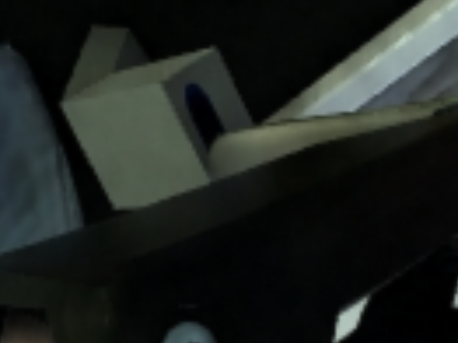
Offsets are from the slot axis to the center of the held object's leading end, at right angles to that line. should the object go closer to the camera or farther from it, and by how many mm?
farther from the camera, 4.7 mm
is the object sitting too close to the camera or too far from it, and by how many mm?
too close to the camera, 4.7 mm
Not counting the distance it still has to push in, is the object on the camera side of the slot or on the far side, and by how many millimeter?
On the camera side, 4.7 mm.
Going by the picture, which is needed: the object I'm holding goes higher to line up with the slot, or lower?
higher
